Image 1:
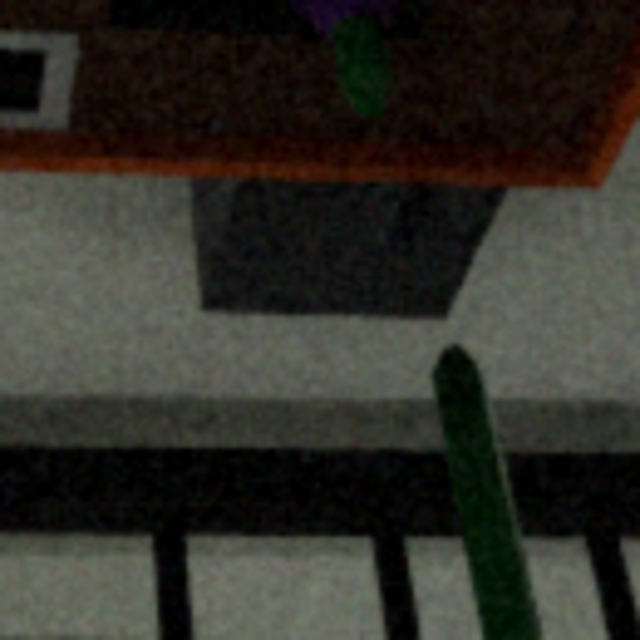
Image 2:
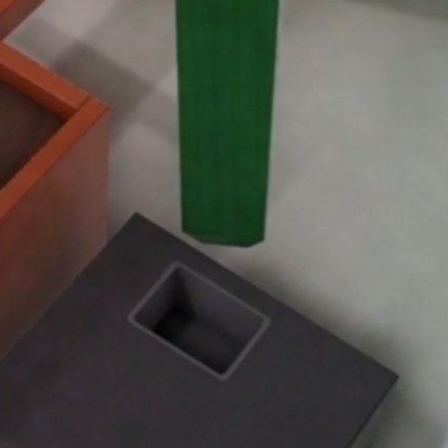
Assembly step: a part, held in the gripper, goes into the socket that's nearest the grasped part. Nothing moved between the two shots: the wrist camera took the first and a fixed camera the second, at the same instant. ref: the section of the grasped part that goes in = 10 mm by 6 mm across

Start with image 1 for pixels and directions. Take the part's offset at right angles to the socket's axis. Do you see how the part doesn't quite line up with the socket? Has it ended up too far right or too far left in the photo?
It's ended up too far left.

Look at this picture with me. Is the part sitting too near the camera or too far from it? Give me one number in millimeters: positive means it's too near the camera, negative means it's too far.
-2 mm

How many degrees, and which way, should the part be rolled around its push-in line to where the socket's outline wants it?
28° clockwise.

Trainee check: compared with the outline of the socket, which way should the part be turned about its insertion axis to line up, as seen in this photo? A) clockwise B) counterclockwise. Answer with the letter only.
A

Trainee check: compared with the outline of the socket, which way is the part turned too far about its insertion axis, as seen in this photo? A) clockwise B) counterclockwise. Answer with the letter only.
B

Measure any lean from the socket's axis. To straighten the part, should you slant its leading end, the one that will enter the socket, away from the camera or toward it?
toward

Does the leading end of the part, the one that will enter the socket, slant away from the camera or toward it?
away
